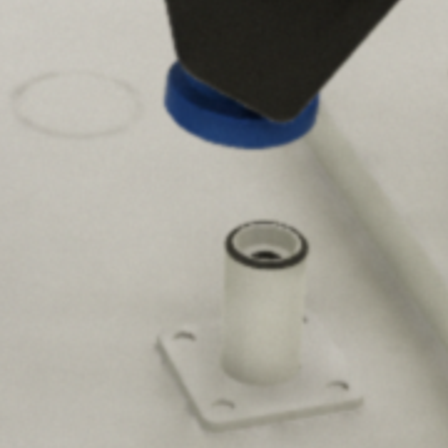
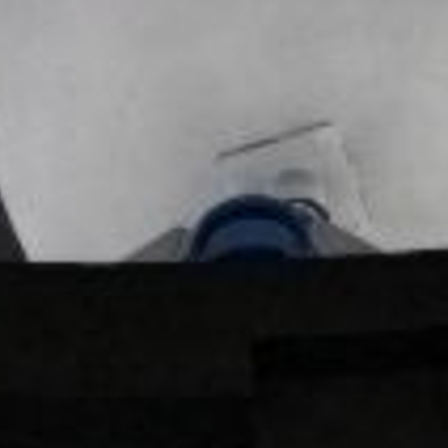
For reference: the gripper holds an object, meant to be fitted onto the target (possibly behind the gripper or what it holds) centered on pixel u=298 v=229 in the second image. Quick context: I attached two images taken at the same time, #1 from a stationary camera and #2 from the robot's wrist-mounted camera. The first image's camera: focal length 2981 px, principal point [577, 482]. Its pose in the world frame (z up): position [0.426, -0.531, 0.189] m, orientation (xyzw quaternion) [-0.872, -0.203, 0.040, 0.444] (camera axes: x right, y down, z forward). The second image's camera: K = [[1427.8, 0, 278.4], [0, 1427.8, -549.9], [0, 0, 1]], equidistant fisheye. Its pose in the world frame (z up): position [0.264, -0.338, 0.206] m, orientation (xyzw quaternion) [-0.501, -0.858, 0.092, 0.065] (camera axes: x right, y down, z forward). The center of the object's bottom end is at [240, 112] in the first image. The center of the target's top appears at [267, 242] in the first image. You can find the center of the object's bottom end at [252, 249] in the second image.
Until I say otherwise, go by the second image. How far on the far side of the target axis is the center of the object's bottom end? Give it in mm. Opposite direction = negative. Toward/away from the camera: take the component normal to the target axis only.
-3.9

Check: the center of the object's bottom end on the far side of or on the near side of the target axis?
near side

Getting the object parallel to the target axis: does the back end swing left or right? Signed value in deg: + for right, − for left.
-1

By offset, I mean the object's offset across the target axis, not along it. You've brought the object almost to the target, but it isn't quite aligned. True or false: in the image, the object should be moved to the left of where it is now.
False

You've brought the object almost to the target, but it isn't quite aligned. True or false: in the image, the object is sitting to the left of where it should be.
True

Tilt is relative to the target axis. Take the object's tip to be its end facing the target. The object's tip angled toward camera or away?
toward

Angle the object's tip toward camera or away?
away
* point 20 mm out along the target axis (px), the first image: [276, 69]
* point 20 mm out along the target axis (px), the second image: [304, 280]
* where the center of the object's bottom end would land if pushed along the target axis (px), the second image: [252, 204]
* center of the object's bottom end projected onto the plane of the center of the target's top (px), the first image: [232, 274]

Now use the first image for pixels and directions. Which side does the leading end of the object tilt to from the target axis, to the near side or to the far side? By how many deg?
near side, 1 deg
